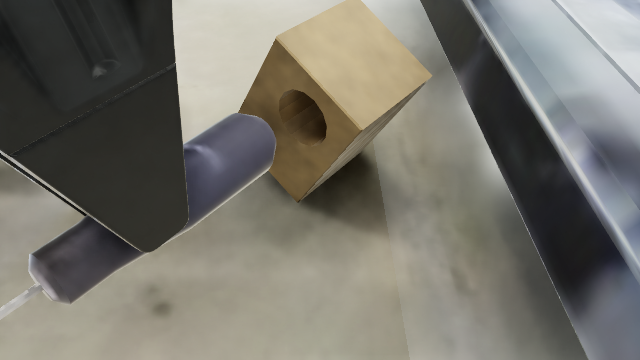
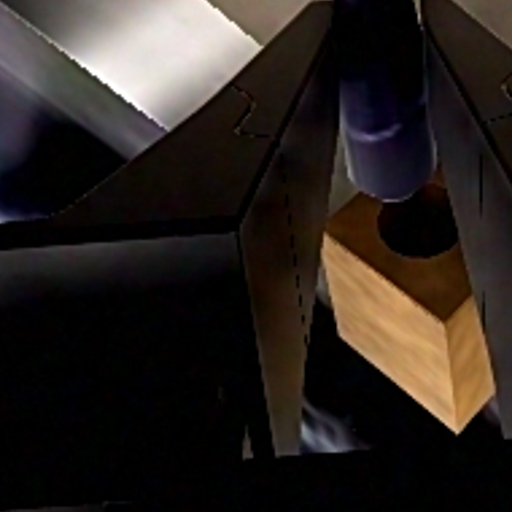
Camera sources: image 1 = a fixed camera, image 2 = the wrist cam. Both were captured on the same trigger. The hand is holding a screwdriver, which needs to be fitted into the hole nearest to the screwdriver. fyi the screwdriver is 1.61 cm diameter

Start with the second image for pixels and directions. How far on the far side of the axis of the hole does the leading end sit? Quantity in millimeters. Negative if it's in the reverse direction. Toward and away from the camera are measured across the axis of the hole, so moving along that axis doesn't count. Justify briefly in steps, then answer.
The second image: leading end at (394, 180), hole at (422, 219)
The first image: leading end at (261, 133), hole at (302, 118)
Let g be the gap along the axis, d the offset away from the second image's camera, and s the offset to the right in the second image
s ≈ -4.1 mm
In the second image it looks 7.1 mm out along the axis: 0.62 g + 0.78 d + 0.01 s = 7.1
In the first image it looks -2.4 mm across the axis (down is positive): 0.89 d - 0.46 s = -2.4
Solving: g = 17.6 mm, d = -4.8 mm
Final answer: -4.8
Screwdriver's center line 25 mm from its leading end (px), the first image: (181, 189)
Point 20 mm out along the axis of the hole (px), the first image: (249, 153)
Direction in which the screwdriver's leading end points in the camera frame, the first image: [0.63, -0.53, 0.57]
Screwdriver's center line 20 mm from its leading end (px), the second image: (384, 98)
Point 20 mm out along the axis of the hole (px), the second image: (413, 147)
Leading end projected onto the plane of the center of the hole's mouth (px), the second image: (403, 244)
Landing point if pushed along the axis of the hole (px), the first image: (308, 102)
